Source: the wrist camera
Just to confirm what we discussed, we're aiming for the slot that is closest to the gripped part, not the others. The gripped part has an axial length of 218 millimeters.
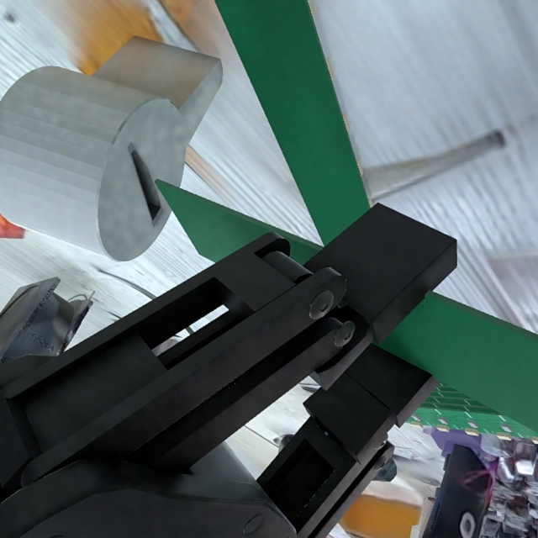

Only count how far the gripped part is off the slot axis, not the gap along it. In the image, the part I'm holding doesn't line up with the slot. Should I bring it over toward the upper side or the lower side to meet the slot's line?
upper

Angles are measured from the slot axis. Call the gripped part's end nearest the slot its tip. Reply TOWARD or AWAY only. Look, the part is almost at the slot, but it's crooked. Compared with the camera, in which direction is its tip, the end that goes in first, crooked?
AWAY

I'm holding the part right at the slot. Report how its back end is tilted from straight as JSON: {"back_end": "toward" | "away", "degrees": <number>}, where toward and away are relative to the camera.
{"back_end": "toward", "degrees": 28}

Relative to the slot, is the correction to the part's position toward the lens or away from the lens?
Away from the lens

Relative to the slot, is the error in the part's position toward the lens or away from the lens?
Toward the lens

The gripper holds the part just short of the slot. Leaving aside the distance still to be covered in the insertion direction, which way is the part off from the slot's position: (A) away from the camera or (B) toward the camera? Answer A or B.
B
